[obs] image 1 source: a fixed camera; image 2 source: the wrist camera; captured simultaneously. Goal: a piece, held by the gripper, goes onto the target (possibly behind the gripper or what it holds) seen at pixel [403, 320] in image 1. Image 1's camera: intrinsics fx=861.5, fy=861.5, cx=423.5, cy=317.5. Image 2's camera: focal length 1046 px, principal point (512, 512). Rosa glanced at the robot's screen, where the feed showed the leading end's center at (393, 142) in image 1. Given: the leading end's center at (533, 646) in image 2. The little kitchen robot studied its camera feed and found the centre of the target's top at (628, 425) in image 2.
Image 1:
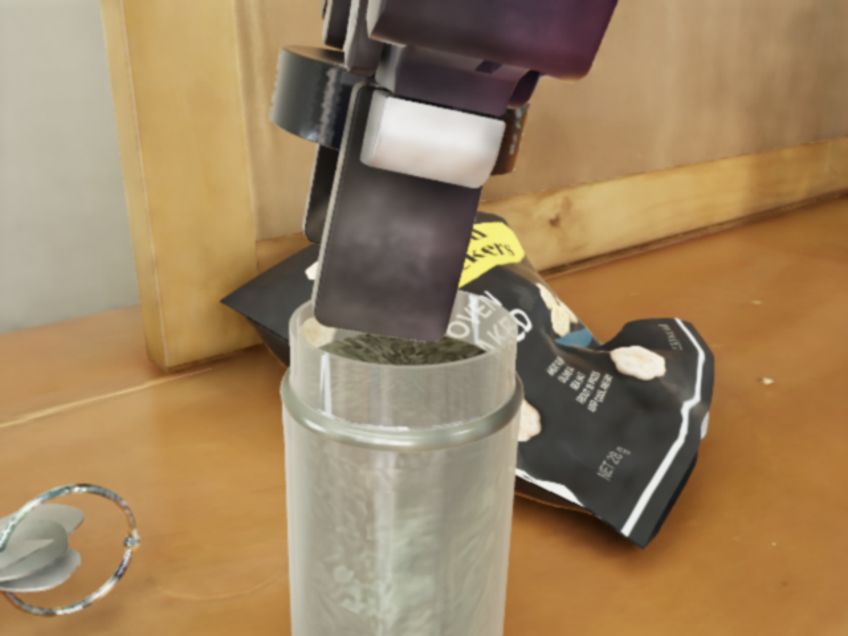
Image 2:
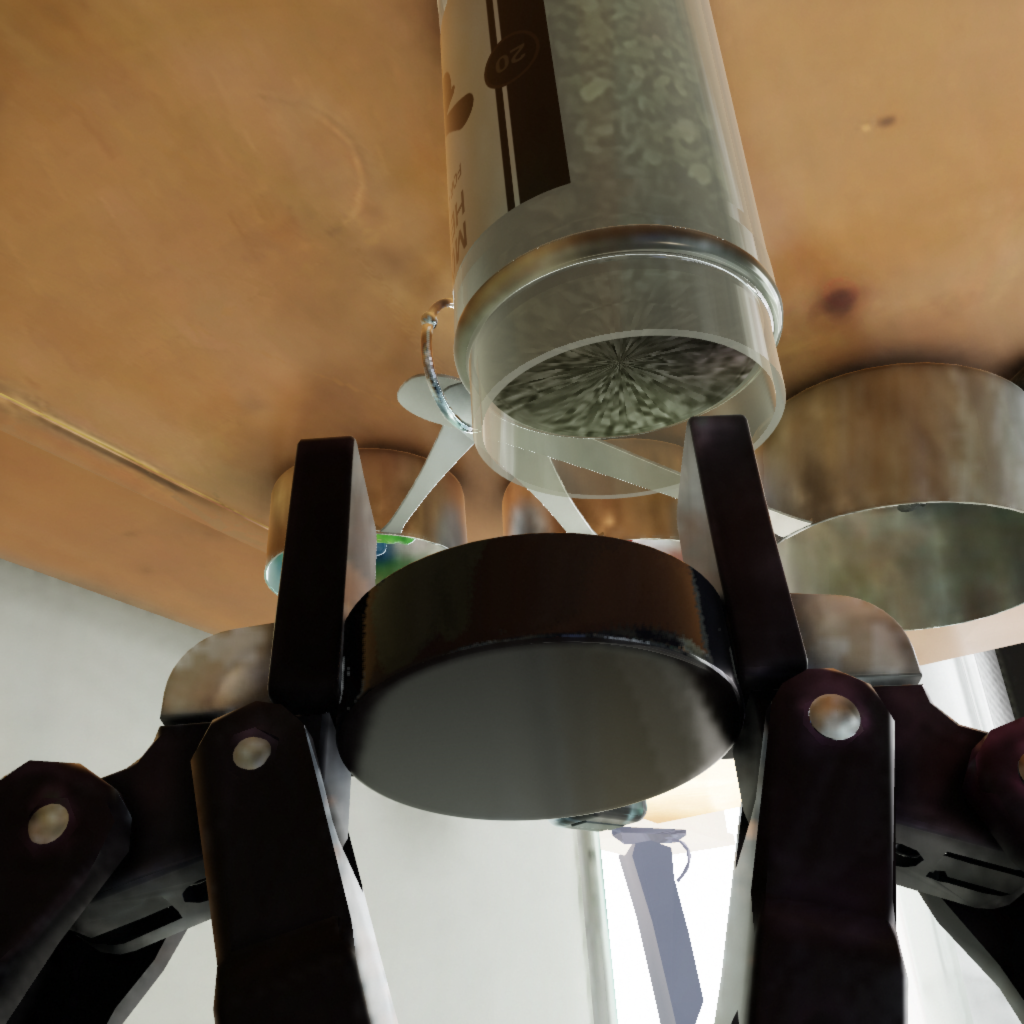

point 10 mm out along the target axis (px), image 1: (404, 266)
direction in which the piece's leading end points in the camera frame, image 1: [-0.21, 0.92, 0.33]
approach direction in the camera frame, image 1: [-0.03, 0.93, 0.36]
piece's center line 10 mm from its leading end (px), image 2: (540, 724)
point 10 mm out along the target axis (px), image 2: (637, 493)
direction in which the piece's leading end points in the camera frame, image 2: [-0.06, -0.79, 0.61]
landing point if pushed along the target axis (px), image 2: (517, 434)
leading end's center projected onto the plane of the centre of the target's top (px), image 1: (391, 293)

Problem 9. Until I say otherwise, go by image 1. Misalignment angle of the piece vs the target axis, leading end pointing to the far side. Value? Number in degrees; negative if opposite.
-1.3

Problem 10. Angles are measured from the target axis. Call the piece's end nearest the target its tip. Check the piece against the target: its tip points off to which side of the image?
Left

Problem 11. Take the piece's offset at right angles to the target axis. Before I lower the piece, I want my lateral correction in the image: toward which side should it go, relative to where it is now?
The right.

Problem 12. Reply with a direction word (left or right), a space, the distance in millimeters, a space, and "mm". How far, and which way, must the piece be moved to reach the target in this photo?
right 2 mm

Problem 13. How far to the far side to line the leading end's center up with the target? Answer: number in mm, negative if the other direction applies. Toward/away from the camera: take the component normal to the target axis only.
-14

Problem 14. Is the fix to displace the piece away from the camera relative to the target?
No
